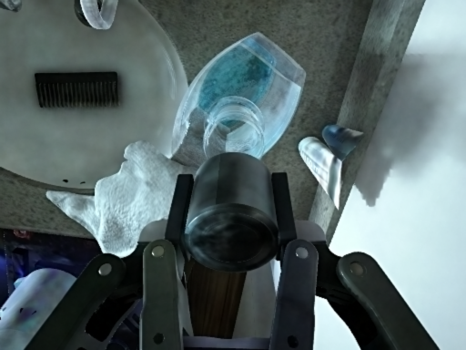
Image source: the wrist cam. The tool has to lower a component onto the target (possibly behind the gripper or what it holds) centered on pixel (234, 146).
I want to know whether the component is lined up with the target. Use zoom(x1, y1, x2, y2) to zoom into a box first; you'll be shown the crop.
zoom(80, 80, 300, 300)
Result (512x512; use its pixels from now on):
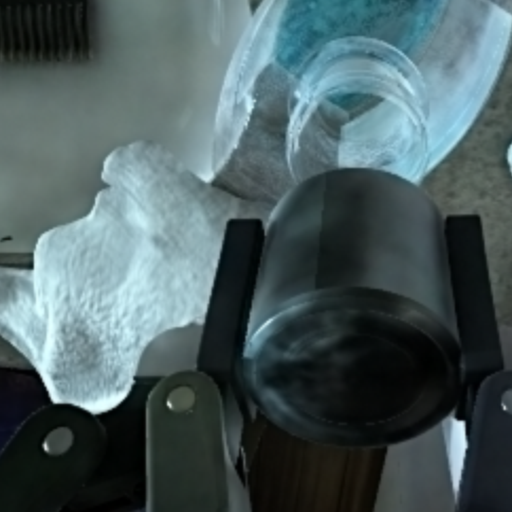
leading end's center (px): x=357, y=244
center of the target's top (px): x=358, y=155
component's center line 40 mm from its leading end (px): x=352, y=374
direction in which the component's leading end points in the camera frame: [0.02, -0.56, 0.83]
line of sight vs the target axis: 20 degrees
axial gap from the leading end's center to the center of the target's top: 14.0 mm
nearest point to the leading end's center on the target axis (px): x=358, y=177
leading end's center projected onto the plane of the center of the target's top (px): x=357, y=219
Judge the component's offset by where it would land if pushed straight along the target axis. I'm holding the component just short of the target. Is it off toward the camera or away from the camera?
It's off away from the camera.
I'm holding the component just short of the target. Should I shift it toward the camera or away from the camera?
I should shift it toward the camera.
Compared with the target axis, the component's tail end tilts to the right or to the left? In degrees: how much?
left, 1 degree
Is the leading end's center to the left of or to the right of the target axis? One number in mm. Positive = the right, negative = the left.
-0.1
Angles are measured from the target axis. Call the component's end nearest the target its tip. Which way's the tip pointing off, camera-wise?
Toward the camera.
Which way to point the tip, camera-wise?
Away from the camera.
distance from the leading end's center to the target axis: 17.1 mm
